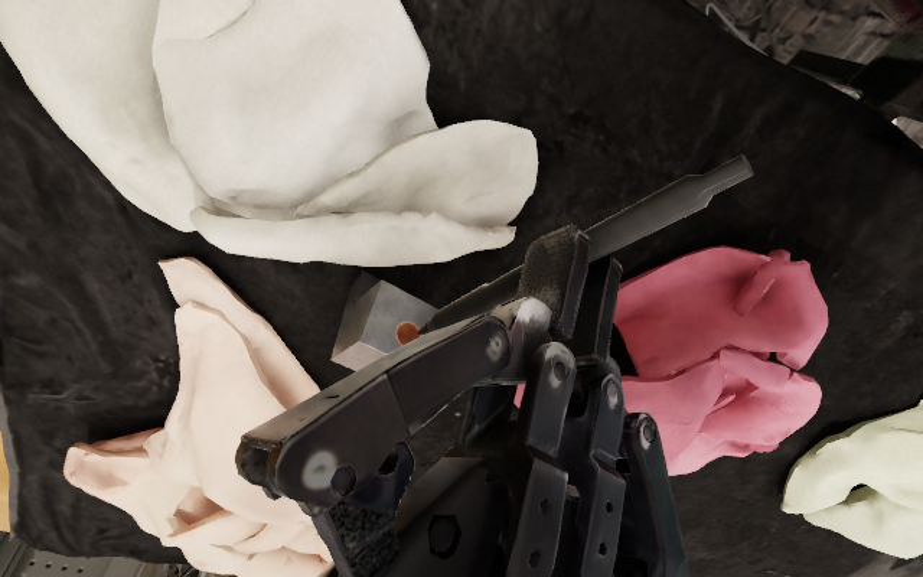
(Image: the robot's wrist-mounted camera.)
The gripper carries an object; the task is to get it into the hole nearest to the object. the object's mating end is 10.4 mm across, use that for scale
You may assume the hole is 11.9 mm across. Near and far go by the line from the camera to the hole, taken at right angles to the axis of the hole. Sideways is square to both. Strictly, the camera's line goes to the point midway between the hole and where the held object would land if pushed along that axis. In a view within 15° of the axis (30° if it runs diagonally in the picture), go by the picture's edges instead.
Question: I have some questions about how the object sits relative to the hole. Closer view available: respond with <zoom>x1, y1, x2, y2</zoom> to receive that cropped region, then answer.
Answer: <zoom>350, 250, 500, 400</zoom>
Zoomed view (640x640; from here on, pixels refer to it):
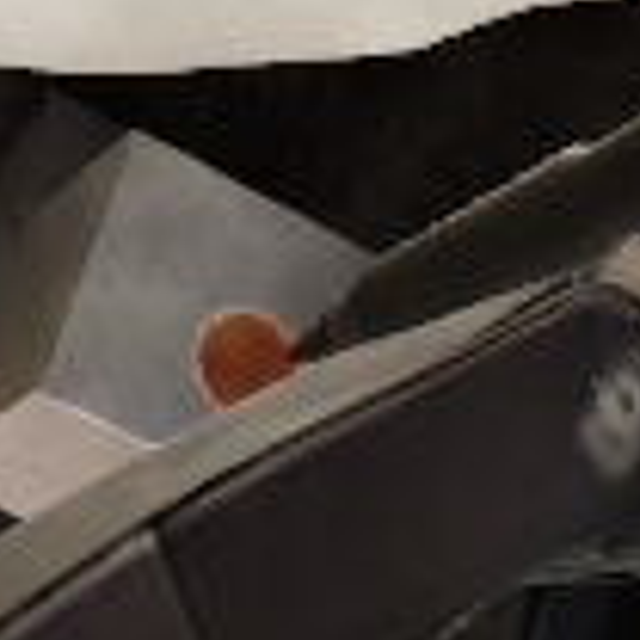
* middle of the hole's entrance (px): (247, 364)
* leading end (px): (292, 357)
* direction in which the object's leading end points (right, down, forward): [-0.63, 0.36, 0.68]
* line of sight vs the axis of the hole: 31°
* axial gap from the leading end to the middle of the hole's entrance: 8.4 mm
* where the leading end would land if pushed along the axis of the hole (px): (257, 377)
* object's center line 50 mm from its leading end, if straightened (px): (558, 210)

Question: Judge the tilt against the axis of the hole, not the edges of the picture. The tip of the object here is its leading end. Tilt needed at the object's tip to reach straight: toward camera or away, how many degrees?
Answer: Away, 7°

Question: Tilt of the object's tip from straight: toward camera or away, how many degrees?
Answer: Toward, 7°

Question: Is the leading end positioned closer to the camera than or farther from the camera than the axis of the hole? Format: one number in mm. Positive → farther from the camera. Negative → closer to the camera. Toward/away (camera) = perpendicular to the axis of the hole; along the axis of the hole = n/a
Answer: 0.3

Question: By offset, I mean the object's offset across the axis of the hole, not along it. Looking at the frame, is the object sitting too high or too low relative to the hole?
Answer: Too low

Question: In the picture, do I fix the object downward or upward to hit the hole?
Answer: Fix it upward in the picture.
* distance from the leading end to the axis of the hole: 1.9 mm
